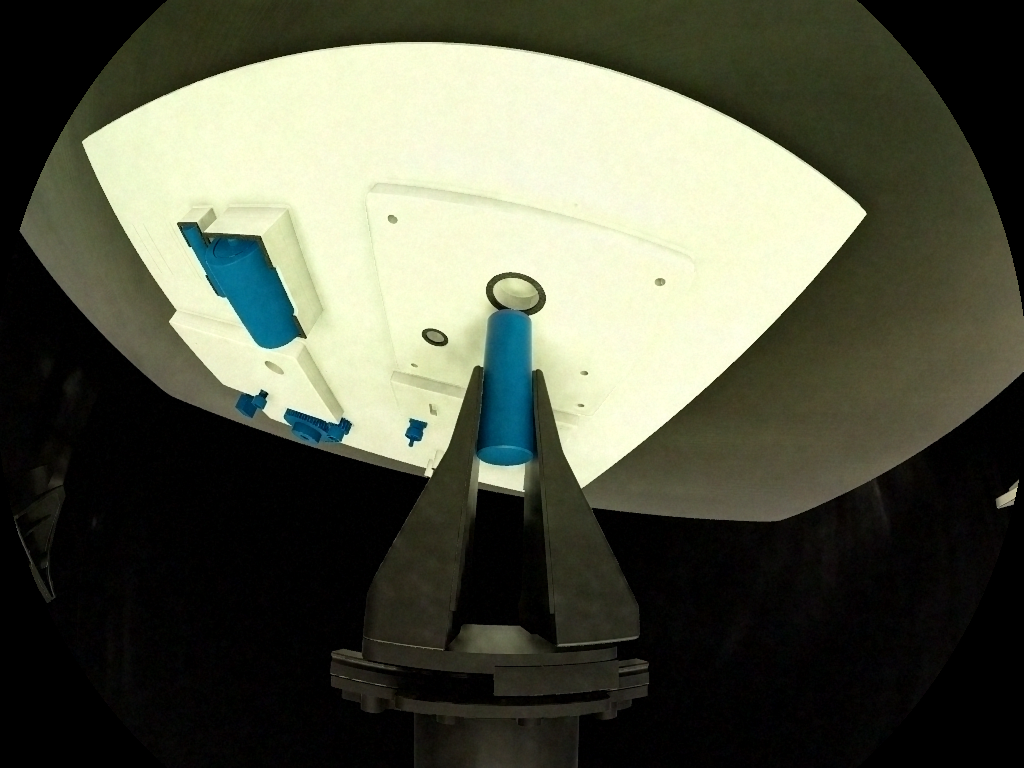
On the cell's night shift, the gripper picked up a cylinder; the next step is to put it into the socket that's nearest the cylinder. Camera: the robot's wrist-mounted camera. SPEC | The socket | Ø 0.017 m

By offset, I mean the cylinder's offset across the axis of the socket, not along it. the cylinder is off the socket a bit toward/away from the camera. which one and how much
away, 4 mm

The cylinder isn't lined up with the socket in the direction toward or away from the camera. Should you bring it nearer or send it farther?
Nearer

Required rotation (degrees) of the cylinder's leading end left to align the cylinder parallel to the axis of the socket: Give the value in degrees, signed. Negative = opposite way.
-10

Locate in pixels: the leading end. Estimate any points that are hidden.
[509, 323]

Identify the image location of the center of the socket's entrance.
[515, 295]

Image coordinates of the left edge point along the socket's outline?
[492, 289]

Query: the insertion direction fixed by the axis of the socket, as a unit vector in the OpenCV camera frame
[0.19, -0.84, 0.51]

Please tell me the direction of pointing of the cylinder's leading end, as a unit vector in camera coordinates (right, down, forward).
[0.02, -0.85, 0.52]

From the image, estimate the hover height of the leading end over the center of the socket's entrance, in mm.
11

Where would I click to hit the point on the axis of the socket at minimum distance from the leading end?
[509, 316]
